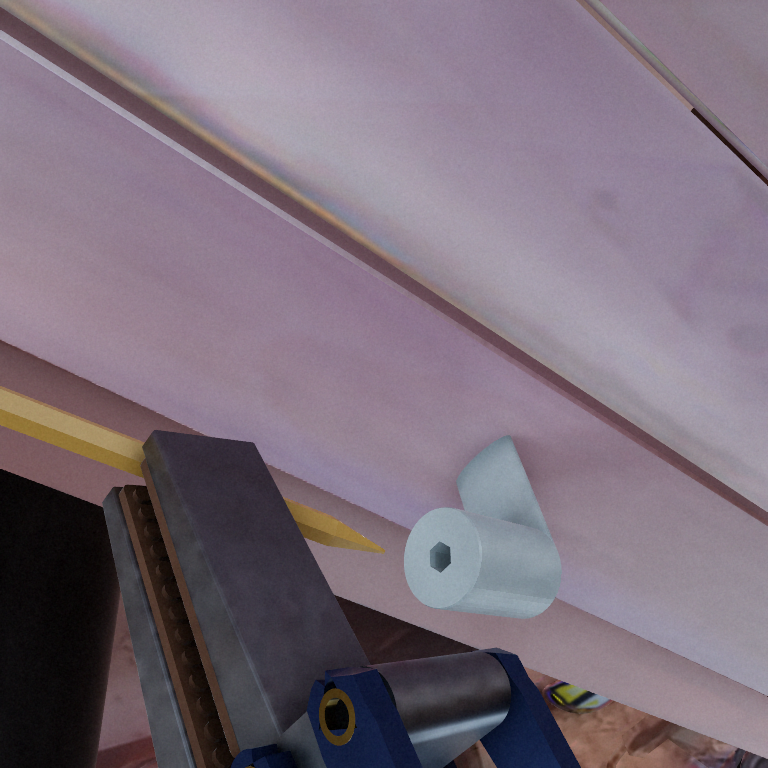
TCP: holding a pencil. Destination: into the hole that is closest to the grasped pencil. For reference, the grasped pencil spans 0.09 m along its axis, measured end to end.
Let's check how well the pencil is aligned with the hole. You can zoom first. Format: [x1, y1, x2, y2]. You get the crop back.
[260, 350, 540, 630]
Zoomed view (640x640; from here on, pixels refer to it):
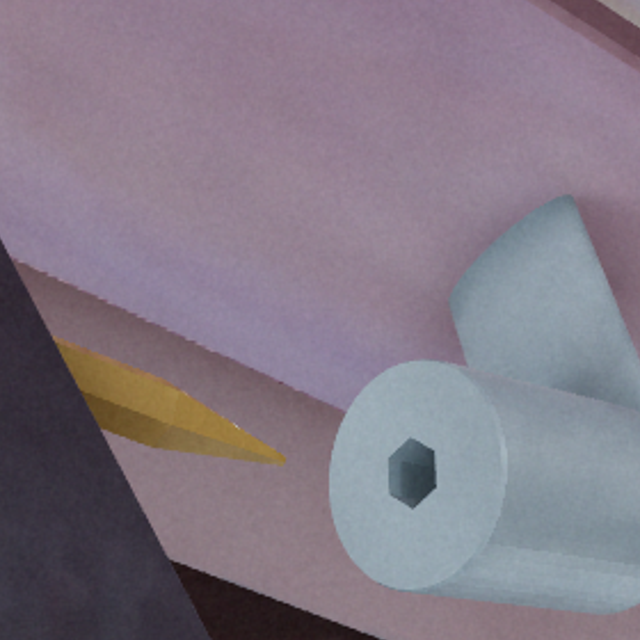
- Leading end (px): [283, 460]
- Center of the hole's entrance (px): [411, 472]
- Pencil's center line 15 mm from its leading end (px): [149, 409]
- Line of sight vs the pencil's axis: 57.9°
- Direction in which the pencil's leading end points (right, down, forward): [0.79, 0.40, 0.46]
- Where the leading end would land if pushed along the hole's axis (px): [439, 488]
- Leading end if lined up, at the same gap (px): [255, 444]
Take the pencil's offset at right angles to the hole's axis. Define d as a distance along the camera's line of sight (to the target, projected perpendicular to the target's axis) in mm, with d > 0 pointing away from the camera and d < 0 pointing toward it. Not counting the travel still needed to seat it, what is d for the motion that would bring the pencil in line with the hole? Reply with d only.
4
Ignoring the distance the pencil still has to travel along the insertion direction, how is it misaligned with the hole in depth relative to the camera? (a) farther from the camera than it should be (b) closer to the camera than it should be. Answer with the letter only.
b
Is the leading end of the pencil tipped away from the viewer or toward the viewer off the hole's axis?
Toward
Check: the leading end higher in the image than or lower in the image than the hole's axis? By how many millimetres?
Lower, 1 mm
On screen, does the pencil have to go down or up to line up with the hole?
Up
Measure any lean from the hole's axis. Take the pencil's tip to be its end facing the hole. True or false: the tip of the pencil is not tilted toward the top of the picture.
True
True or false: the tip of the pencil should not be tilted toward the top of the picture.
False
